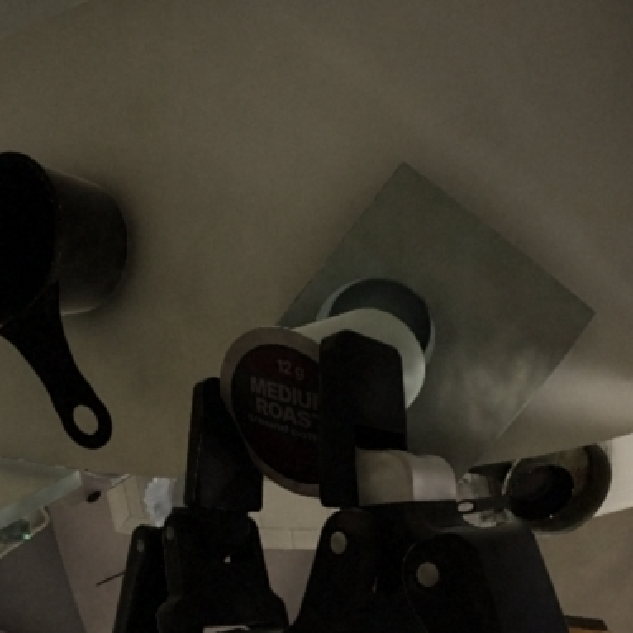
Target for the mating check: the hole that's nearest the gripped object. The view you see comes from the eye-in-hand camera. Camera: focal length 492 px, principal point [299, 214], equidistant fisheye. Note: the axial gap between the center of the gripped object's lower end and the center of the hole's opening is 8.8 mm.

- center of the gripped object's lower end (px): [375, 360]
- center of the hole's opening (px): [373, 337]
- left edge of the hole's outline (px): [312, 336]
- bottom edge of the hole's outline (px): [372, 396]
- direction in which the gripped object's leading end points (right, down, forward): [0.61, -0.10, 0.79]
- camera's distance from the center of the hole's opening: 16.9 cm
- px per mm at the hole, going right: 2.9
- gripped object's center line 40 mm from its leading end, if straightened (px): [364, 388]
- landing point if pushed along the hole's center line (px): [377, 355]
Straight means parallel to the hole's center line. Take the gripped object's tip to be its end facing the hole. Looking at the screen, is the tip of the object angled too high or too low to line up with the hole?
Too high
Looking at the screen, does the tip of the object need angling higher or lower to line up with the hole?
Lower
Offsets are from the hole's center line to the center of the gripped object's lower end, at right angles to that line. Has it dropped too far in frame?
Yes
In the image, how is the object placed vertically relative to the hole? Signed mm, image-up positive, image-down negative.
-6.4 mm
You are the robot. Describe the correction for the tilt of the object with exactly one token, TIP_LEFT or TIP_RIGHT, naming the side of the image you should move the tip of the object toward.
TIP_LEFT
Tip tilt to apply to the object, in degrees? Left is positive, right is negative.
+25°
